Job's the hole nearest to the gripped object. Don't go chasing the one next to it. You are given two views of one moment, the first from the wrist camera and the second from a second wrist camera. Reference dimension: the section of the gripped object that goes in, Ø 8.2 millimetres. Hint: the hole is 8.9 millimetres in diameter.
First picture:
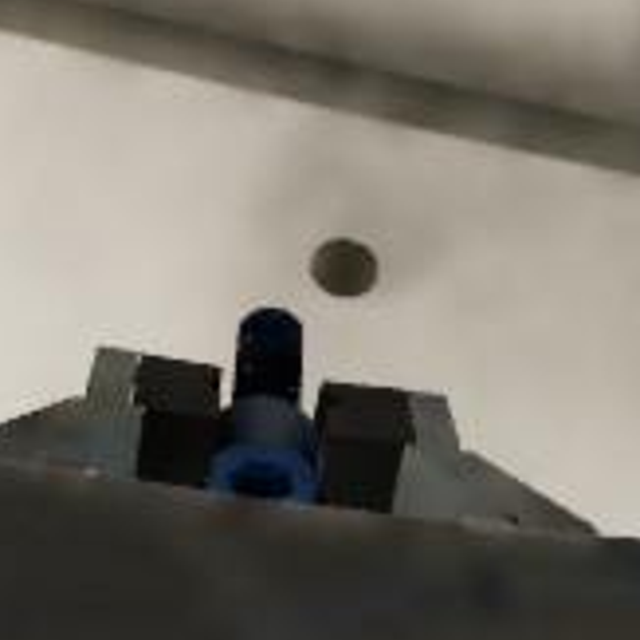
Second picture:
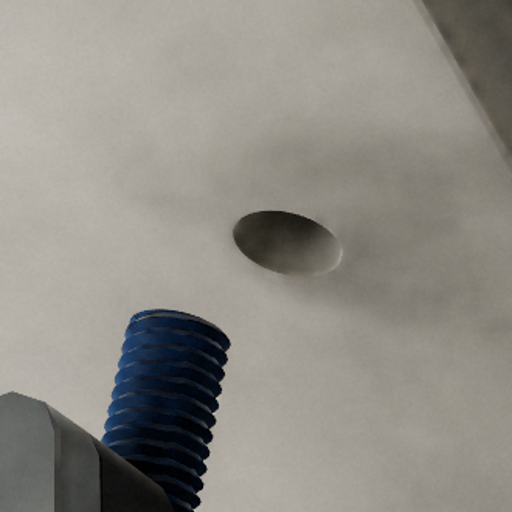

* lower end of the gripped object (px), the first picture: (270, 330)
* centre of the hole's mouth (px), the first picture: (344, 269)
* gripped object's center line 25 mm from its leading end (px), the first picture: (260, 464)
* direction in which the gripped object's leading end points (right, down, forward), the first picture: [0.00, -0.37, 0.93]
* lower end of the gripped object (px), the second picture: (179, 330)
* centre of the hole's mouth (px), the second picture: (286, 246)
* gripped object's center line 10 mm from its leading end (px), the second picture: (154, 450)
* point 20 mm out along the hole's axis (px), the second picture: (229, 455)
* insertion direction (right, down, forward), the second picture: [0.24, -0.79, 0.56]
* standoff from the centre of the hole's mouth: 13 mm
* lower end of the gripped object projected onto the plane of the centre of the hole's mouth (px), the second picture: (220, 198)
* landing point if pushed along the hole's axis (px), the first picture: (287, 273)
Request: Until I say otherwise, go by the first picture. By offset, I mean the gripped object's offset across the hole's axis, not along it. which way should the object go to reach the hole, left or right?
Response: right
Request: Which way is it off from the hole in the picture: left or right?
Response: Left
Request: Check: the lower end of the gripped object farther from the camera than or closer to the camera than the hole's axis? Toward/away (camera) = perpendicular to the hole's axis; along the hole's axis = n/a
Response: farther
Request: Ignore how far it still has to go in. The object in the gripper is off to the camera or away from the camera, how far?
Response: Away from the camera, 3 mm.
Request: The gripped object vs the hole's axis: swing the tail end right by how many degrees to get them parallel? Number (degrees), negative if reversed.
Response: -7
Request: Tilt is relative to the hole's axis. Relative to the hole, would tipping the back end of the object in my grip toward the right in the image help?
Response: No
